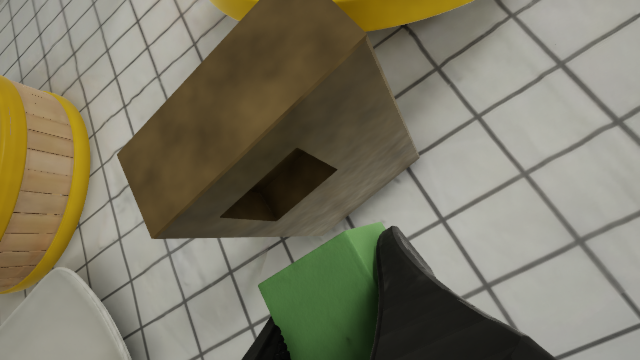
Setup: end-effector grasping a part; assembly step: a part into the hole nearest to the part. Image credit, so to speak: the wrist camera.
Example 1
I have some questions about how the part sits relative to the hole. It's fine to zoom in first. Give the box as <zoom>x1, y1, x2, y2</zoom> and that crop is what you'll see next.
<zoom>140, 70, 430, 360</zoom>
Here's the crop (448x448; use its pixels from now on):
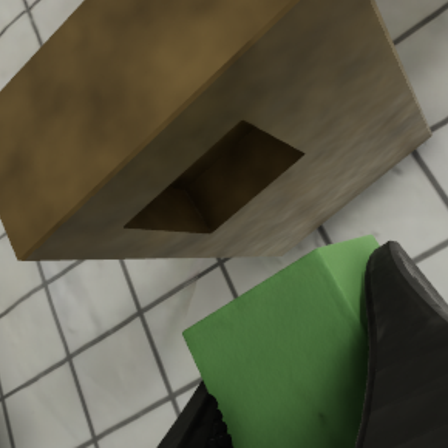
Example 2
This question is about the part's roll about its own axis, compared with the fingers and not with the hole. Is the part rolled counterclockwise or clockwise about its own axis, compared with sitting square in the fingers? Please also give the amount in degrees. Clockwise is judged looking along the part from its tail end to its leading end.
3 degrees counterclockwise
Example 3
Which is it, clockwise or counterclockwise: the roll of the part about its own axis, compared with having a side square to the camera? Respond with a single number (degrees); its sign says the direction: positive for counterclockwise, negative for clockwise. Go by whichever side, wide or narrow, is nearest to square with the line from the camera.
27
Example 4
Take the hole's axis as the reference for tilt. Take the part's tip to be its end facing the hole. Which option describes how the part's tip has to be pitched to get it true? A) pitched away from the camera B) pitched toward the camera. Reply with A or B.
A
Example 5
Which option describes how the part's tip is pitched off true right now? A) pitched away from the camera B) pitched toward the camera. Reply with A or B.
B
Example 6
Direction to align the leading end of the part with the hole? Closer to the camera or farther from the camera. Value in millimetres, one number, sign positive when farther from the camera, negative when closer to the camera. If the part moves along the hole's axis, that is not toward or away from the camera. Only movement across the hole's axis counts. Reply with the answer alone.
0
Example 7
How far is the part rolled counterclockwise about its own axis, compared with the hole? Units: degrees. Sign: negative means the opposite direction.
6
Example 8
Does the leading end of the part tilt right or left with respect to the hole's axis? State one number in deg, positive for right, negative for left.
5
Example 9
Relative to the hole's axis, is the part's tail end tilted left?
yes
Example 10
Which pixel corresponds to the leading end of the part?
(285, 277)
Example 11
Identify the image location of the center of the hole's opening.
(224, 186)
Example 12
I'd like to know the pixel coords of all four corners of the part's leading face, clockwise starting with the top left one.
(179, 332), (316, 246), (373, 232), (265, 297)
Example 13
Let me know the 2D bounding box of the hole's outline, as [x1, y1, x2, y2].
[121, 118, 305, 234]
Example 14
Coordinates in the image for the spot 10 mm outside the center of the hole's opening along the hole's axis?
(246, 220)
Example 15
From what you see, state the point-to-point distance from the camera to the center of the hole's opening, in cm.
11.2 cm
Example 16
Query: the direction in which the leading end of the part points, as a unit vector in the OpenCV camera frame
[-0.47, -0.83, 0.28]
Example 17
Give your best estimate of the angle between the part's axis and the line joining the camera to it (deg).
85
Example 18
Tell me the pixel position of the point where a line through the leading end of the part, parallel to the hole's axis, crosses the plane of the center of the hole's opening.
(225, 185)
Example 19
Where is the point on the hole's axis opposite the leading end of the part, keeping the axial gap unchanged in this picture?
(284, 279)
